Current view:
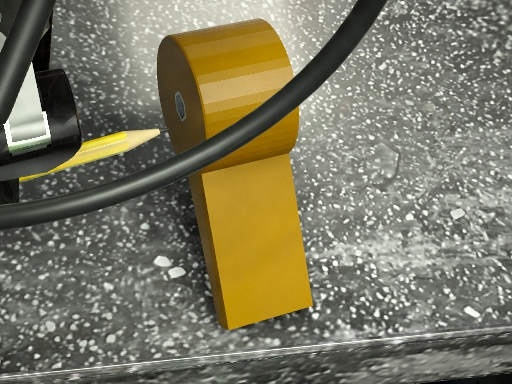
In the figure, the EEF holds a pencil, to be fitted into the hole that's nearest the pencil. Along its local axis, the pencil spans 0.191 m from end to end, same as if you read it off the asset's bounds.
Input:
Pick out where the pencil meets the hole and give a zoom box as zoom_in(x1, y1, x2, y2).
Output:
zoom_in(70, 40, 220, 190)
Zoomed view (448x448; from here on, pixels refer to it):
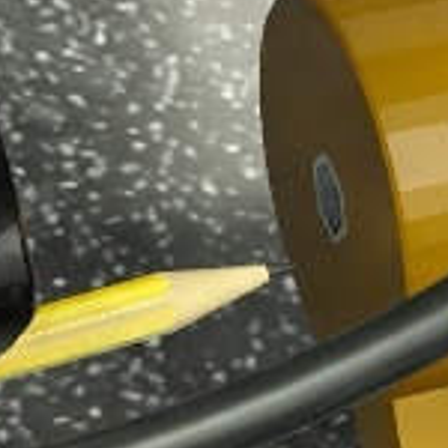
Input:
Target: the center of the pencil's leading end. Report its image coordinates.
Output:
(294, 265)
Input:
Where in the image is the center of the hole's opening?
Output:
(329, 198)
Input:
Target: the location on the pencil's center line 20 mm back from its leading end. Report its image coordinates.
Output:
(131, 312)
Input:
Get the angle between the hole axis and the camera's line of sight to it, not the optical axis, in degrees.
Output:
74
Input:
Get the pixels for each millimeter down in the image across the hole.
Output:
8.5
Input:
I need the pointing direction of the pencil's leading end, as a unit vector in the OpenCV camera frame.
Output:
[0.93, -0.29, 0.24]
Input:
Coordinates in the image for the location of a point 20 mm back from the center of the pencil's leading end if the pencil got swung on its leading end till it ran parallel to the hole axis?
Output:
(131, 301)
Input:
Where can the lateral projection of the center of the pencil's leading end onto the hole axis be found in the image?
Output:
(282, 208)
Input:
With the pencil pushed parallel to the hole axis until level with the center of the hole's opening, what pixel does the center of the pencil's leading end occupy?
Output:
(342, 254)
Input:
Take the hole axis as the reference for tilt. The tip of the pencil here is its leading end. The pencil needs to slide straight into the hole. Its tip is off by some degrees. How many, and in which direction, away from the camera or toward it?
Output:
5 degrees, toward the camera.
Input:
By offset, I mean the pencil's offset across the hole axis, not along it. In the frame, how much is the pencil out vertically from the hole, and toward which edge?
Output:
6.8 mm, toward the bottom edge
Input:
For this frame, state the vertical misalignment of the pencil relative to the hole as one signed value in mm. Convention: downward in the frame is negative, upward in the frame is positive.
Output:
-6.8 mm
